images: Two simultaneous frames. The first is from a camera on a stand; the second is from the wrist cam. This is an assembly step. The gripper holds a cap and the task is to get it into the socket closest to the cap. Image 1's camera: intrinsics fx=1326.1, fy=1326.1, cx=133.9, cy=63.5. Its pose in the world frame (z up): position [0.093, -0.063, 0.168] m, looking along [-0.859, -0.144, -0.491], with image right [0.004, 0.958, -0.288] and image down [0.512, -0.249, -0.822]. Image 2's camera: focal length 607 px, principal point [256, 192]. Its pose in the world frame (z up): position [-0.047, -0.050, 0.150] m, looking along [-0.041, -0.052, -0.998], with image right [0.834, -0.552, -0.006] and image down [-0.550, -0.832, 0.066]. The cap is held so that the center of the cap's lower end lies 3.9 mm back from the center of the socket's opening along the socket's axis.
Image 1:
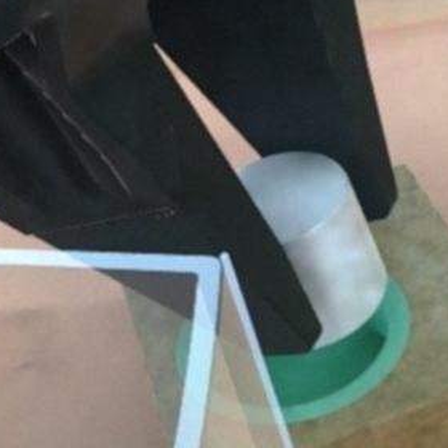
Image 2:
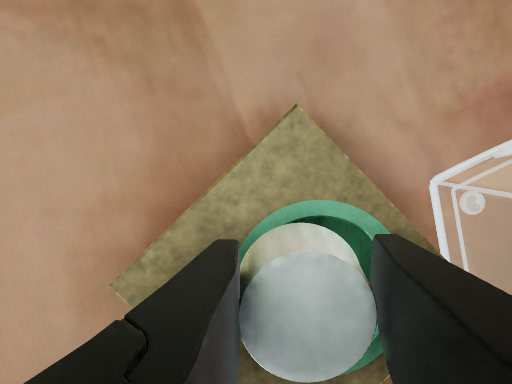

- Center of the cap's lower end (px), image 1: [309, 296]
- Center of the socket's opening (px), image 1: [290, 332]
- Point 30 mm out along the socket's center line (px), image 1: [238, 170]
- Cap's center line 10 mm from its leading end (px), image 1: [288, 243]
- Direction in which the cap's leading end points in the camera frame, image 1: [0.36, 0.82, 0.44]
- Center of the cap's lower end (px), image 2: [299, 283]
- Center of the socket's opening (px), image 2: [319, 289]
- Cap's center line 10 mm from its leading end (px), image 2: [303, 301]
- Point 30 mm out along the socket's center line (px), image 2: [340, 337]
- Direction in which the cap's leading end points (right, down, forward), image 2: [0.00, -0.15, 0.99]
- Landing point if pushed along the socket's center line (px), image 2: [298, 278]
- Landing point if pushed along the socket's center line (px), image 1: [315, 315]
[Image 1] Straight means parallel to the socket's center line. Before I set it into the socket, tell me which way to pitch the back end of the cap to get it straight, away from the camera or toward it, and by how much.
Toward the camera by 3°
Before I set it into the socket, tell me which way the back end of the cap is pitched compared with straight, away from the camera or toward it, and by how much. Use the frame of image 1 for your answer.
Away from the camera by 3°
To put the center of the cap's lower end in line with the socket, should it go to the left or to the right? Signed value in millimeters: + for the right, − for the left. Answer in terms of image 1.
-4.2
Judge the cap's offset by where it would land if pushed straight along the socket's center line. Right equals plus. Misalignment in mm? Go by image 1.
4.2 mm
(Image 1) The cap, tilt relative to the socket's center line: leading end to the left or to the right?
Right
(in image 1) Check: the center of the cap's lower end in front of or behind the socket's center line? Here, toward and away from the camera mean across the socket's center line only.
Behind
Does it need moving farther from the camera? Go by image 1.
No.
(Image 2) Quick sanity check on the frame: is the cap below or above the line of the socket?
Above
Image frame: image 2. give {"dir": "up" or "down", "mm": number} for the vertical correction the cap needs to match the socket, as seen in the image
{"dir": "down", "mm": 2.1}
